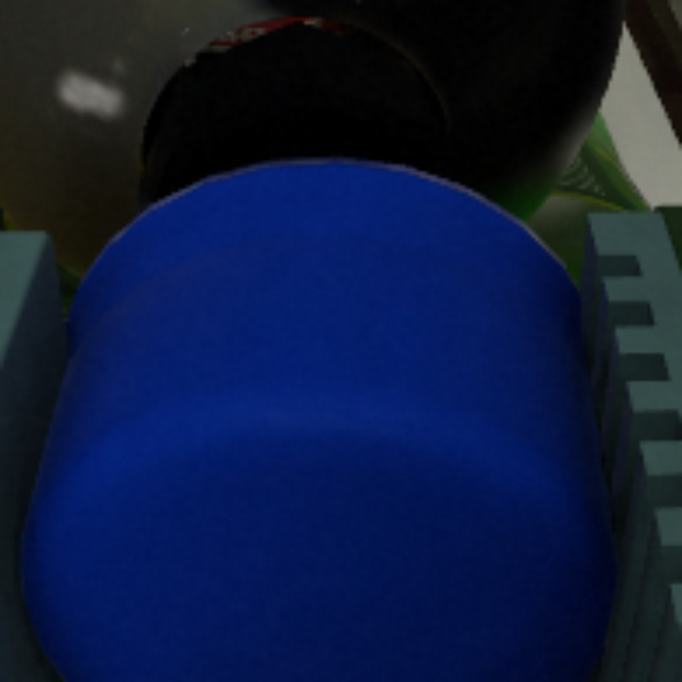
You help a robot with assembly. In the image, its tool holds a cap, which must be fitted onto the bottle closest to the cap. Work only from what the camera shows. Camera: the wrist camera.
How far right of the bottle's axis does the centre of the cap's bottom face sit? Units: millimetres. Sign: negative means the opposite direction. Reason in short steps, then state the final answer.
Leading end at (329, 391), bottle at (309, 250)
Gap along the axis ≈ 19.1 mm
Pushed straight on, it lands at (308, 249)
Its miss has a component of 0.8 px left
Scale that way ≈ 14.14 px/mm
Offset = 0.8 / 14.14 = 0.1 mm
So: -0.1

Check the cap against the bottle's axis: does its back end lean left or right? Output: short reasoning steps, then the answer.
Leading end at (329, 391)
10 mm back along its center line: (323, 513)
If it were straight, that would be at (345, 492)
The difference has a component of 24.9 px left
At about 19.23 px/mm, that's 24.9 / 19.23 = 1.3 mm
Its back end leans asin(1.3 / 10) = 7° that way, so its leading end points right
So: left

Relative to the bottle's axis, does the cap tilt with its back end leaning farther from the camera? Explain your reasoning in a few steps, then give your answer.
Leading end at (329, 391)
10 mm back along its center line: (323, 513)
If it were straight, that would be at (345, 492)
The difference has a component of 19.9 px farther from the camera
At about 15.27 px/mm, that's 19.9 / 15.27 = 1.3 mm
Its back end leans asin(1.3 / 10) = 7° that way, so its leading end points closer to the camera
So: yes

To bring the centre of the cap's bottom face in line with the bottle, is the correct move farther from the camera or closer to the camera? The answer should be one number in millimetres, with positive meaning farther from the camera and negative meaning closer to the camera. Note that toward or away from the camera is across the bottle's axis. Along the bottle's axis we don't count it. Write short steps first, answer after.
Leading end at (329, 391), bottle at (309, 250)
Gap along the axis ≈ 19.1 mm
Pushed straight on, it lands at (308, 249)
Its miss has a component of 0.6 px closer to the camera
Scale that way ≈ 12.71 px/mm
Offset = 0.6 / 12.71 = 0.0 mm
So: 0.0

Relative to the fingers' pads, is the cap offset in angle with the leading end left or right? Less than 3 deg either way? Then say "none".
none

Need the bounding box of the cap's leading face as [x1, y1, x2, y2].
[62, 159, 600, 572]

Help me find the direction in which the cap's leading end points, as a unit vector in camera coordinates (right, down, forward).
[0.03, -0.52, 0.85]

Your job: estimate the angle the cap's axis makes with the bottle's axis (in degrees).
11 deg
